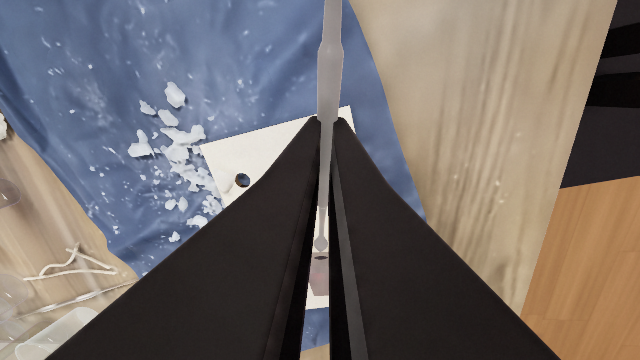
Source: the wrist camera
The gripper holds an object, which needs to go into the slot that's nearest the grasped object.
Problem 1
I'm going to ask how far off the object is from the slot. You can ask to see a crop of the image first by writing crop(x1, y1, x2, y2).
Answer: crop(270, 210, 370, 310)
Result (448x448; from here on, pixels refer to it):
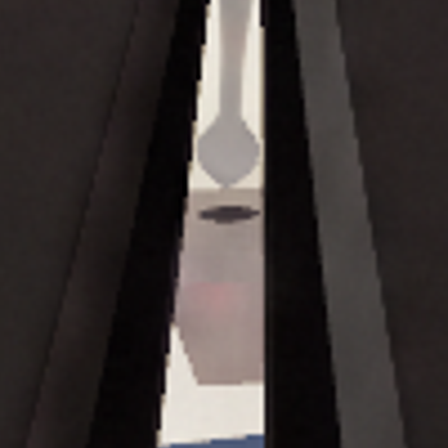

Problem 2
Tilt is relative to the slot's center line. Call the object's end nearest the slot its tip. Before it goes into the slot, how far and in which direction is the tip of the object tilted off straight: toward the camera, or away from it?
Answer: 12° away from the camera

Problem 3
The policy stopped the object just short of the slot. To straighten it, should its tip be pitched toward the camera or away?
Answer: Its tip should be pitched toward the camera.

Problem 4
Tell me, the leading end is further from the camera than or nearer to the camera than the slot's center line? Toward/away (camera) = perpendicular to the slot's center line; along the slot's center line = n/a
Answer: Further

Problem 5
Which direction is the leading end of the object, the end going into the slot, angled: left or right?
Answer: left
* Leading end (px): x=225, y=188
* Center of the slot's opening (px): x=228, y=214
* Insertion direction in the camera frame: [0.14, 0.75, 0.64]
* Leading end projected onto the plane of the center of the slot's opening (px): x=229, y=201
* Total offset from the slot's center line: 1.8 mm
